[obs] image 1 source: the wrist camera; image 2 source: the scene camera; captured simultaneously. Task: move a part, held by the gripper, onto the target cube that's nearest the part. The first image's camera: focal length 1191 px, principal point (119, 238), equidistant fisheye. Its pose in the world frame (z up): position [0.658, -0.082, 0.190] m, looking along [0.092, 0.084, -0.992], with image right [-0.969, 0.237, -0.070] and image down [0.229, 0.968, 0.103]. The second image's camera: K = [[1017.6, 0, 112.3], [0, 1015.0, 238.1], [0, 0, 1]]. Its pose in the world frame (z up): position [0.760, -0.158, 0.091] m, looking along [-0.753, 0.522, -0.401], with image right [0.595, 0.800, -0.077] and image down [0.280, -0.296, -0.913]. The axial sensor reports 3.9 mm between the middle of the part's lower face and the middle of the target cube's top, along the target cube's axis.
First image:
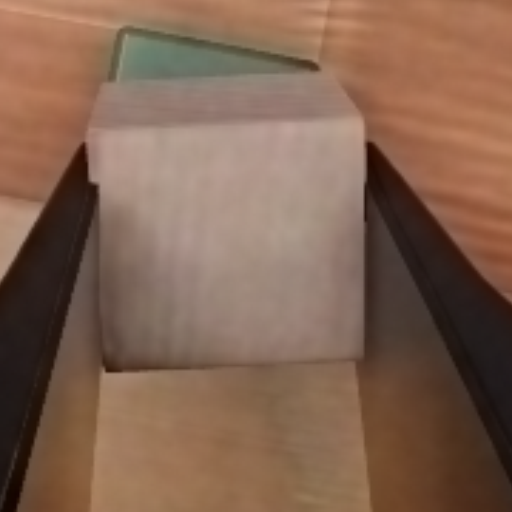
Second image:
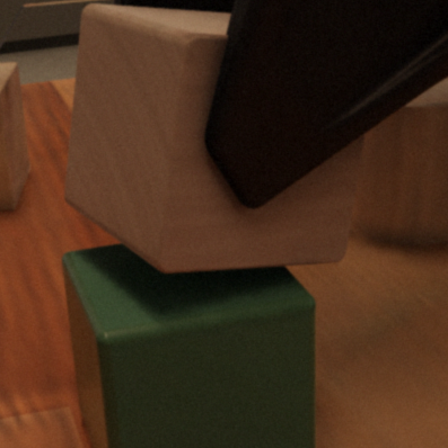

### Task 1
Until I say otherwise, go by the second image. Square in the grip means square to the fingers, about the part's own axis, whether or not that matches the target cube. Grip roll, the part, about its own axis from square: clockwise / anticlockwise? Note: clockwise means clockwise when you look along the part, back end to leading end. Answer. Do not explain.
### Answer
Anticlockwise

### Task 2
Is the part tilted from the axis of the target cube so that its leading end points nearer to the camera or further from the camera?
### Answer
Nearer

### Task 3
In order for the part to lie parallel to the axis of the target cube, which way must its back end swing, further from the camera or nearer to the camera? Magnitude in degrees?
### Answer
Nearer, 7 degrees

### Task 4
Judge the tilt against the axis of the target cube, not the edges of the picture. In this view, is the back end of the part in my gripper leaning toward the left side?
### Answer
No

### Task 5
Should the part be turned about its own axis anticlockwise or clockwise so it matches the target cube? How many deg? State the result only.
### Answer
Clockwise, 13 degrees

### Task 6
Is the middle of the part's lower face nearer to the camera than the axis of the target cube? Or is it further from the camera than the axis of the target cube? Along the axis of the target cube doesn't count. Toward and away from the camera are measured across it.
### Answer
Further
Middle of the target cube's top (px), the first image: (200, 149)
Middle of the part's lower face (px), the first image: (220, 183)
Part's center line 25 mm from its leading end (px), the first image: (229, 243)
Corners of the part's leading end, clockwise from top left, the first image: (101, 80), (330, 69), (333, 282), (115, 292)
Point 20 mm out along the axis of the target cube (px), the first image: (200, 154)
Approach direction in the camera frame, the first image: [0.07, -0.10, 0.99]
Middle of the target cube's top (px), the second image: (180, 272)
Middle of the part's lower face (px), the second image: (198, 233)
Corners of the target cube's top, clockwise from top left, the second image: (58, 249), (247, 219), (320, 298), (96, 337)
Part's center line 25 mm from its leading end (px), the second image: (222, 57)
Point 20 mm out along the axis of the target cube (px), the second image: (172, 136)
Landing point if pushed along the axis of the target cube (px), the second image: (199, 258)
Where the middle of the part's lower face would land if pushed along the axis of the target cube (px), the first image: (220, 182)

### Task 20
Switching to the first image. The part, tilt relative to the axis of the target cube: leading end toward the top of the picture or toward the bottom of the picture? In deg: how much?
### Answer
Up, 12 degrees

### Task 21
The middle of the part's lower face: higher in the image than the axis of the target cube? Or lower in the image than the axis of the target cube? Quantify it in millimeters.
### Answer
Lower, 4 mm

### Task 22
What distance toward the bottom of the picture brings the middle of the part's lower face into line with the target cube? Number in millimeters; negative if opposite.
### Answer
-4
